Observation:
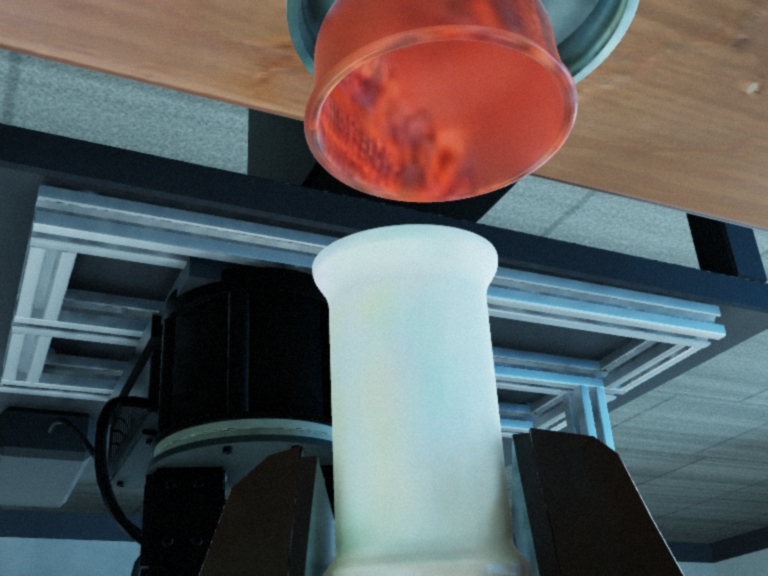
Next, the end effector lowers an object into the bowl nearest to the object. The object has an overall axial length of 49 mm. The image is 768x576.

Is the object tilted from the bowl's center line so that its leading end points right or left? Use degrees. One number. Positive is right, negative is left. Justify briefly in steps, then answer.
Leading end at (404, 263)
30 mm back along its center line: (417, 451)
If it were straight, that would be at (418, 445)
The difference has a component of 2.1 px left
At about 6.9 px/mm, that's 2.1 / 6.9 = 0.3 mm
Its tail end leans asin(0.3 / 30) = 1° that way, so its leading end points right
Final answer: +1
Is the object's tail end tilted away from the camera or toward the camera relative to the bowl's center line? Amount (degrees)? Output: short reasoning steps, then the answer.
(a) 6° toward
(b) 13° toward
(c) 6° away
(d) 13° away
Leading end at (404, 263)
30 mm back along its center line: (417, 451)
If it were straight, that would be at (418, 445)
The difference has a component of 6.5 px away from the camera
At about 2.08 px/mm, that's 6.5 / 2.08 = 3.1 mm
Its tail end leans asin(3.1 / 30) = 6° that way, so its leading end points toward the camera
Final answer: c
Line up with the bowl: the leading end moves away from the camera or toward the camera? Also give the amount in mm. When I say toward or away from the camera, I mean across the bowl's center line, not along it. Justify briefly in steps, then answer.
Leading end at (404, 263), bowl at (440, 129)
Gap along the axis ≈ 26.1 mm
Pushed straight in, it lands at (394, 131)
Its miss has a component of 2.9 px toward the camera
Scale that way ≈ 3.57 px/mm
Offset = 2.9 / 3.57 = 0.8 mm
Final answer: away, 0.8 mm
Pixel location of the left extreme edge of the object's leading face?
(313, 270)
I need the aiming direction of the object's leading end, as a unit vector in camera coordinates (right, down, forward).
[-0.05, -0.93, 0.37]
